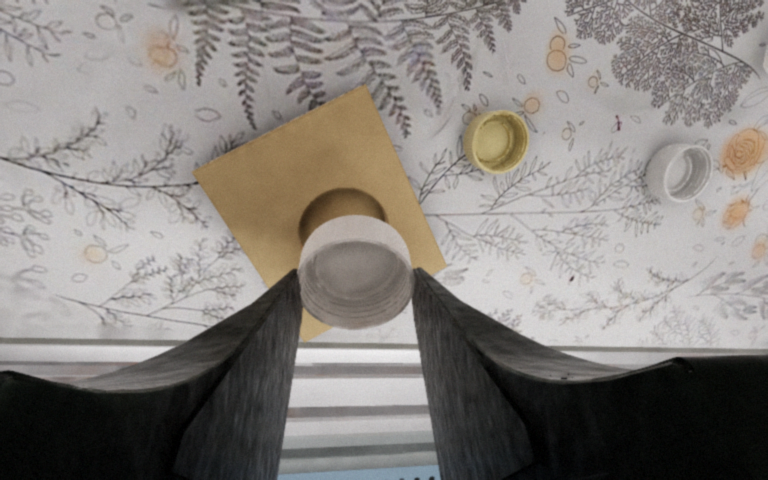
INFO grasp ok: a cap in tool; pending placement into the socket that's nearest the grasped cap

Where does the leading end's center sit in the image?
[355, 259]
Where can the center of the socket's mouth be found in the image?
[344, 233]
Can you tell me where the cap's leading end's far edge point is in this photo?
[373, 296]
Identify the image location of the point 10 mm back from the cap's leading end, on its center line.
[355, 275]
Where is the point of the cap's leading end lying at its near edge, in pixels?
[335, 216]
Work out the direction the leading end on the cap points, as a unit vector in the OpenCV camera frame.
[-0.07, -0.55, 0.83]
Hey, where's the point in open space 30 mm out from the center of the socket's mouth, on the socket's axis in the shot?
[354, 255]
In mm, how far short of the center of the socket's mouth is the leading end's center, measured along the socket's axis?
32.7 mm
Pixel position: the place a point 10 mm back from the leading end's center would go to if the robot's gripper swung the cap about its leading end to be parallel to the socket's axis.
[359, 269]
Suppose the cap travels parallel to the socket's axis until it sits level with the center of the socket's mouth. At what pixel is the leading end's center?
[345, 234]
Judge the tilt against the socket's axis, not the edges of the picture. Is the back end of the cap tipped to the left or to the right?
left
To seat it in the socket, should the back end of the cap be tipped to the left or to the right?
right
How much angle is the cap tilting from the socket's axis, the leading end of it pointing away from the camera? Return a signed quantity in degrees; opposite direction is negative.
-12
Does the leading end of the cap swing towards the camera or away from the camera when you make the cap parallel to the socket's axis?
away
